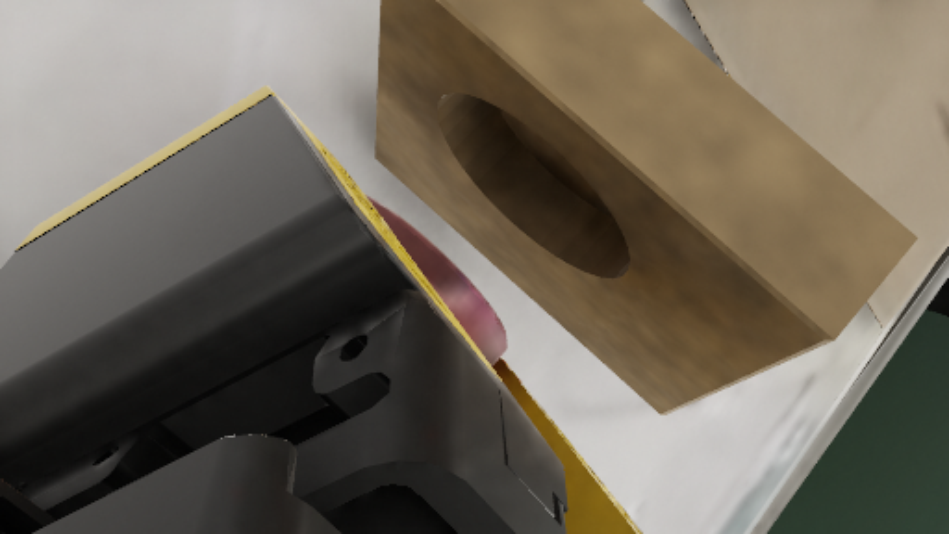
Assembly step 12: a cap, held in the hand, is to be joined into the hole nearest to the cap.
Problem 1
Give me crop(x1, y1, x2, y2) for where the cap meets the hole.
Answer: crop(280, 0, 770, 490)
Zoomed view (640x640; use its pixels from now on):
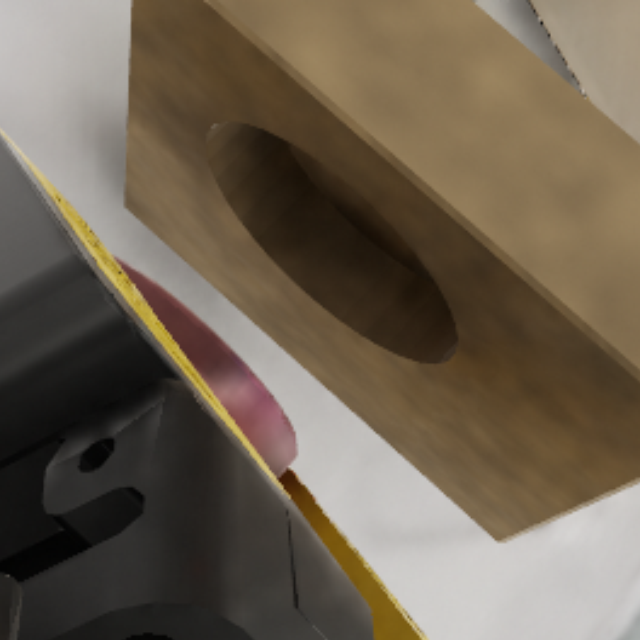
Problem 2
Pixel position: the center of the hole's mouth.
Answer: (327, 247)
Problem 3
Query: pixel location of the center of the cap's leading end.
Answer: (189, 350)
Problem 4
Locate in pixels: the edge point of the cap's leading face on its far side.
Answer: (171, 371)
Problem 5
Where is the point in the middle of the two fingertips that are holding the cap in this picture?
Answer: (124, 357)
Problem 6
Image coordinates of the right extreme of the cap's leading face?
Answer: (299, 453)
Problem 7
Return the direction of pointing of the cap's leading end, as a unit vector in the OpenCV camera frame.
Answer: [0.66, -0.71, 0.23]
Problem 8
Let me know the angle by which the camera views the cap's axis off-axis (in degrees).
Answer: 78
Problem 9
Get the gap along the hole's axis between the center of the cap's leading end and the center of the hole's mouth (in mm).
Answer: 17
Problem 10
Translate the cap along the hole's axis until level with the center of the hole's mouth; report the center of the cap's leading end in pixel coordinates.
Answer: (297, 238)
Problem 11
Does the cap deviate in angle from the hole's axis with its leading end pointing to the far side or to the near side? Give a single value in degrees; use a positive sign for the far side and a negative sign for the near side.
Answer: -1
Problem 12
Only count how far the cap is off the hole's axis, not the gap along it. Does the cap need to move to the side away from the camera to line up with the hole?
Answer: No
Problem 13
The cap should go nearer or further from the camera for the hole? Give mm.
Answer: Nearer, 5 mm.
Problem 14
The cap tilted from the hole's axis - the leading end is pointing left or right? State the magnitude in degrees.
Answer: 1° left
